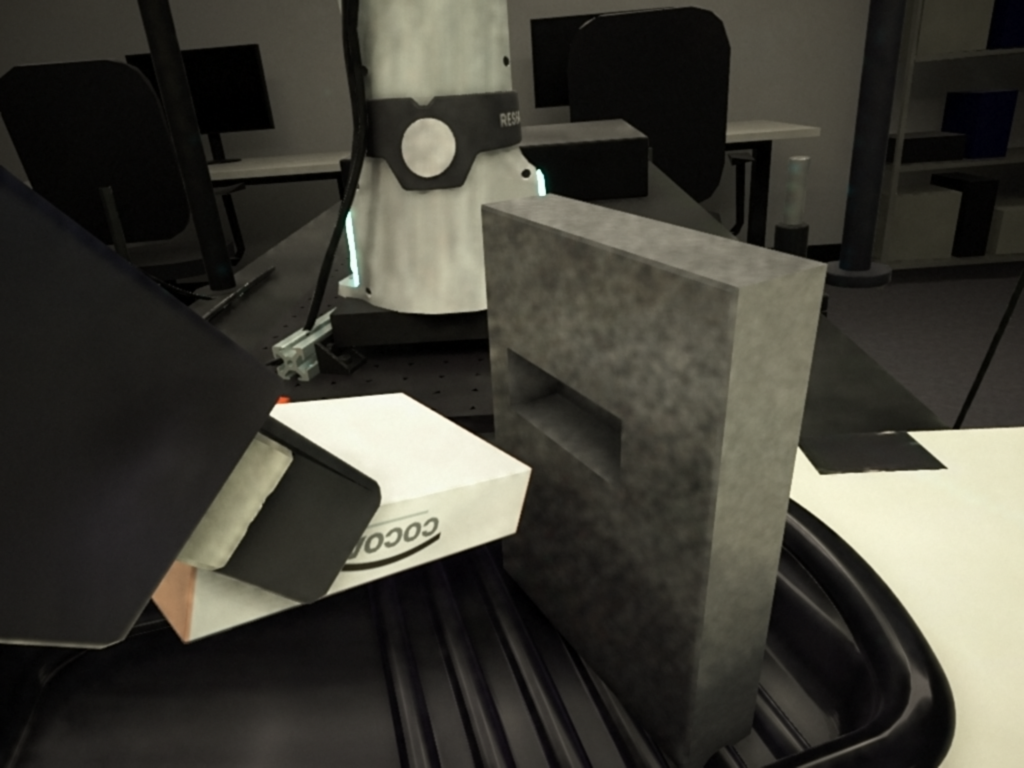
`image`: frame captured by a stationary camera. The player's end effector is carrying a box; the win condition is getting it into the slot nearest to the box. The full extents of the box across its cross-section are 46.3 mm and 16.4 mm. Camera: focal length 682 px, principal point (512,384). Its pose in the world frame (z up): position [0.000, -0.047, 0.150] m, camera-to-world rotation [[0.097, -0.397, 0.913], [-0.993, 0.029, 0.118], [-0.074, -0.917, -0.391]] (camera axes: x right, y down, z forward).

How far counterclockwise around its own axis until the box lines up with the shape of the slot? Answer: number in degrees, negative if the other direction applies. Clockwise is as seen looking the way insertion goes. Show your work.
Across its leading end, its midline runs from (448,488) to (462,427)
Matched to the slot, that would run from (449,488) to (461,426)
So it's rolled about 2° clockwise
Final answer: 2
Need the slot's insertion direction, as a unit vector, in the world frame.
[0.59, -0.81, 0.00]
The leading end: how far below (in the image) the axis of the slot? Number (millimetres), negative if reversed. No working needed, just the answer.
2.5
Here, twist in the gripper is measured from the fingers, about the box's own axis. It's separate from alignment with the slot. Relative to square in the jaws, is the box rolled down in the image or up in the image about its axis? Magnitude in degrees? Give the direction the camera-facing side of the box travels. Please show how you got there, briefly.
Across its leading end, its midline runs from (448,488) to (462,427)
Square in the fingers, that would run from (451,489) to (459,425)
So it's rolled about 6° down in the image
Final answer: 6 deg down
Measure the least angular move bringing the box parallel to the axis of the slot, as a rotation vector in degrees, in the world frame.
[-14, -10, -17]
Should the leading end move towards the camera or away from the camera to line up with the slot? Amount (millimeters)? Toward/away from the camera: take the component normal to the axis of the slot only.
11.2 mm towards
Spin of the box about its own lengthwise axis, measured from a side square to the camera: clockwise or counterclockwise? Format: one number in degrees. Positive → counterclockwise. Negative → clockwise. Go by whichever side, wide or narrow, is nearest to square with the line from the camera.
-32
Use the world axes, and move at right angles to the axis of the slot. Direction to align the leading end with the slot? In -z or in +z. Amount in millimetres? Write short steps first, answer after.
Move down in the image ≈ -2.5 mm, along [-0.41, -0.29, -0.86]
Move away from the camera ≈ -11.2 mm, along [0.70, 0.51, -0.50]
z: -2.5 × -0.86 + -11.2 × -0.5 = 7.8 mm
Final answer: 7.8 mm +z
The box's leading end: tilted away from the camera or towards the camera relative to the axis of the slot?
Away
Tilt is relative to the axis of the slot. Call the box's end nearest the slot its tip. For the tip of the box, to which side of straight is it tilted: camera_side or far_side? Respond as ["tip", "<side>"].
["tip", "far_side"]
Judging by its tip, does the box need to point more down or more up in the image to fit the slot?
up
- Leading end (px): (455,458)
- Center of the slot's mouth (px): (558,412)
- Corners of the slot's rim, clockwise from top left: (507,347), (621,419), (619,491), (510,407)
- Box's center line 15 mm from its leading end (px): (406,467)
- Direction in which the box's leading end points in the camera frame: [0.67, -0.06, 0.74]
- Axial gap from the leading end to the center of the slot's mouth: 24.7 mm
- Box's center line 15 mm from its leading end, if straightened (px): (397,477)
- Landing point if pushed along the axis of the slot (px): (541,428)
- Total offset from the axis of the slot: 11.5 mm
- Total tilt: 24 deg
